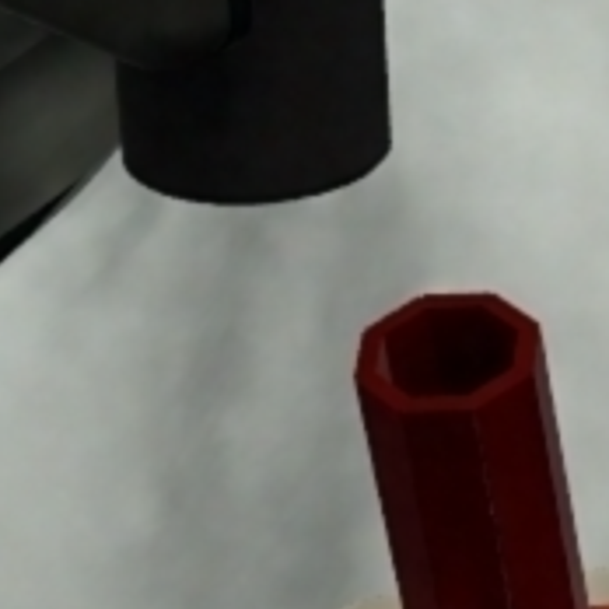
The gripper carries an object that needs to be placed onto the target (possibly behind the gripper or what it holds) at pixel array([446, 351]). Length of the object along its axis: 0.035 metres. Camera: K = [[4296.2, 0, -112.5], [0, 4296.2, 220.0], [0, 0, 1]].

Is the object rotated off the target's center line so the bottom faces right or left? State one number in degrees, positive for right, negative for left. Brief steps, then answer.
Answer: Bottom at (256,152)
10 mm back along its center line: (246,3)
If it were straight, that would be at (228,24)
The difference has a component of 21.3 px right
At about 16.37 px/mm, that's 21.3 / 16.37 = 1.3 mm
Its tail end leans asin(1.3 / 10) = 7° that way, so its bottom points left
Final answer: -7
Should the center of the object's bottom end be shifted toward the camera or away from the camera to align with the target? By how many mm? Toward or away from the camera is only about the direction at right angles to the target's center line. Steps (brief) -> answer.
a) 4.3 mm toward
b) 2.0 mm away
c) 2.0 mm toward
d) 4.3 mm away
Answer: Bottom at (256,152), target at (446,351)
Gap along the axis ≈ 22.3 mm
Pushed straight on, it lands at (314,420)
Its miss has a component of 42.2 px toward the camera
Scale that way ≈ 9.75 px/mm
Offset = 42.2 / 9.75 = 4.3 mm
Final answer: d
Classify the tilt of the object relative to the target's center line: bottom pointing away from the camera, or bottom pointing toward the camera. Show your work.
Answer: If it were straight, the object would be seen about 54° from end-on
It's seen about 67° from end-on
Its tail end leans 67 - 54 = 13° away from the camera, so its bottom points toward the camera
Final answer: Toward
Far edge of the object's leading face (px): (244,102)
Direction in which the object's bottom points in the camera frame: [0.10, 0.91, 0.40]
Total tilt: 15°
